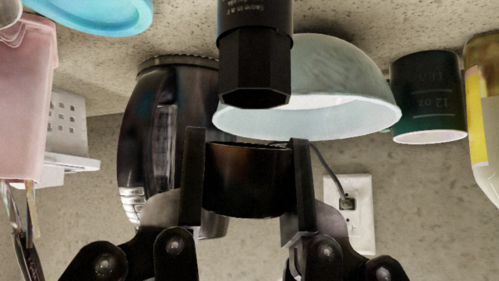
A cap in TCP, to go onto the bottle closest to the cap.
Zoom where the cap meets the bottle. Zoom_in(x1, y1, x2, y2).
zoom_in(150, 60, 340, 250)
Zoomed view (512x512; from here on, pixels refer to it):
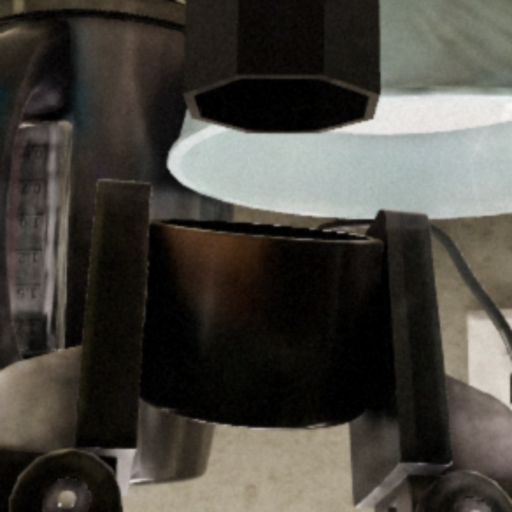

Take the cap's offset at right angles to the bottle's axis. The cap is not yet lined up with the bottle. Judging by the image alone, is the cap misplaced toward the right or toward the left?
Toward the left

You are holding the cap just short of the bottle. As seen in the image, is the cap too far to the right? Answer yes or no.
No

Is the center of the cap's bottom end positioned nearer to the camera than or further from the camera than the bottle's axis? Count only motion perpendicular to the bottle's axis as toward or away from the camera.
further

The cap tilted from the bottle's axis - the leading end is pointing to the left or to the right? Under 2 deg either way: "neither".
right

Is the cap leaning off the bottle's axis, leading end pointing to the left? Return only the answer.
no

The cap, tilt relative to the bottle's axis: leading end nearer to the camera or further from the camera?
nearer

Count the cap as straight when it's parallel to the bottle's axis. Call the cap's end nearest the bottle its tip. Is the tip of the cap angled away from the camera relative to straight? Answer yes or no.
no
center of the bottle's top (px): (281, 107)
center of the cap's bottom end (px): (265, 227)
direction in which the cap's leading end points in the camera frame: [0.10, -0.99, -0.05]

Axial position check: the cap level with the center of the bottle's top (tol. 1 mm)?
no
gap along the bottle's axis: 16.0 mm
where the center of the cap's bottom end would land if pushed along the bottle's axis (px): (266, 119)
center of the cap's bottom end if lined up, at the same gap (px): (280, 220)
